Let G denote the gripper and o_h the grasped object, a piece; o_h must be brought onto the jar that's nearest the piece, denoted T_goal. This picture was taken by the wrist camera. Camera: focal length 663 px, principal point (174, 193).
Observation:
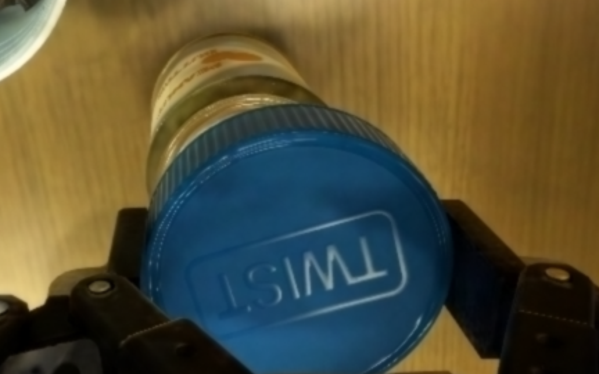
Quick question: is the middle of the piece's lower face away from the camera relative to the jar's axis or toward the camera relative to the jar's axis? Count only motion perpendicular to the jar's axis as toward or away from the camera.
Toward
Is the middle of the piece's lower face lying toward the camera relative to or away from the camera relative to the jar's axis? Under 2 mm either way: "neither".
Toward
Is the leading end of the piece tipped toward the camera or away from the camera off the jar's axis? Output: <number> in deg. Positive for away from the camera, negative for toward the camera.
0
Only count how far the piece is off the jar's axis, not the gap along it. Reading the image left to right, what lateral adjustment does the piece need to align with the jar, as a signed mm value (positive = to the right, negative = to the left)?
-4.3 mm
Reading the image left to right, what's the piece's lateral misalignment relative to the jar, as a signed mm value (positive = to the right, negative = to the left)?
+4.3 mm
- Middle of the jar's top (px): (256, 203)
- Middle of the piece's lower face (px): (285, 240)
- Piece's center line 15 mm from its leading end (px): (294, 269)
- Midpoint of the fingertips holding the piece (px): (281, 224)
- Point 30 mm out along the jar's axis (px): (269, 244)
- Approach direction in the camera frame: [-0.01, -0.39, 0.92]
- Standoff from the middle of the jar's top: 48.9 mm
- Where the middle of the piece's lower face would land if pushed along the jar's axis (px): (260, 172)
